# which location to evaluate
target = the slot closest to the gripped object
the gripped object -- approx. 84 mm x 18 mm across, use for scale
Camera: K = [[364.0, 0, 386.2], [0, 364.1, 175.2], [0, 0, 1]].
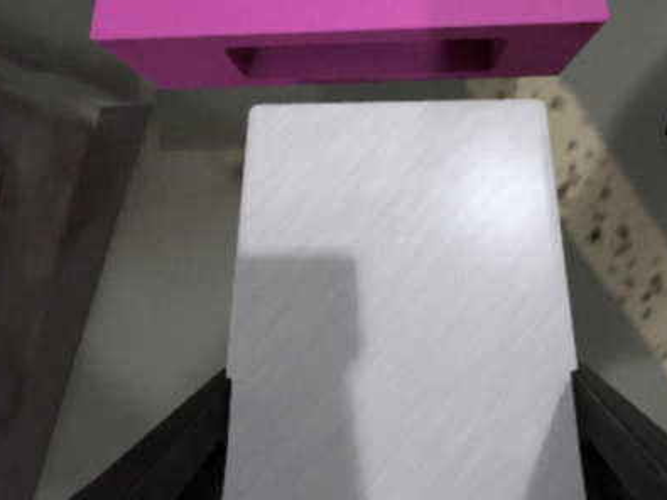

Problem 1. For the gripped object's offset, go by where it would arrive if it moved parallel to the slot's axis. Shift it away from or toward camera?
Away
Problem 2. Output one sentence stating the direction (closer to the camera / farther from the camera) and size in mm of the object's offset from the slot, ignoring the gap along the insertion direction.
The object is 2 mm closer to the camera.
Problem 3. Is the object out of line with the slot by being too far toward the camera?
Yes
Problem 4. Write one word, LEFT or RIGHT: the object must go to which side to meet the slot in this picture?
LEFT
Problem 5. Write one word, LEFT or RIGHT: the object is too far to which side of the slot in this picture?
RIGHT
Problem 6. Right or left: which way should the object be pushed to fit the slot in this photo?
It should be pushed to the left.
